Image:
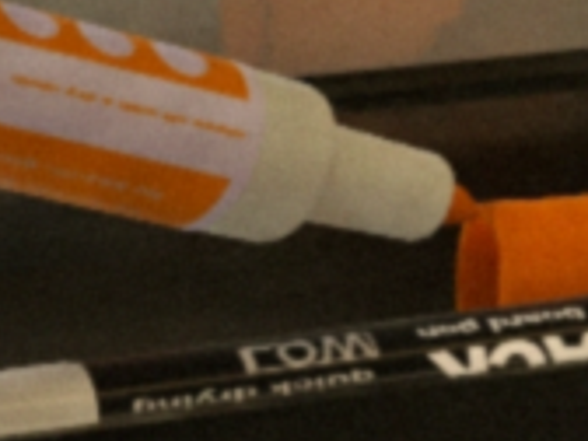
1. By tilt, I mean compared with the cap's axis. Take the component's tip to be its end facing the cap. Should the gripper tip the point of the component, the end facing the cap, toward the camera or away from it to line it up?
Toward the camera

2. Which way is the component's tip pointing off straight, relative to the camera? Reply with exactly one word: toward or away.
away

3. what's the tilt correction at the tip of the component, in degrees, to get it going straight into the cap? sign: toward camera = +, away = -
+21°

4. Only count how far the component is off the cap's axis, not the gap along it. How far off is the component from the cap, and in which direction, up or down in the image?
8.1 mm up

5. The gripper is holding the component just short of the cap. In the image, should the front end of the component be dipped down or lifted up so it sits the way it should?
up

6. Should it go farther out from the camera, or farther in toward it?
Farther out from the camera, 4.7 mm.

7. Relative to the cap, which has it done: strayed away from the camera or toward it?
toward
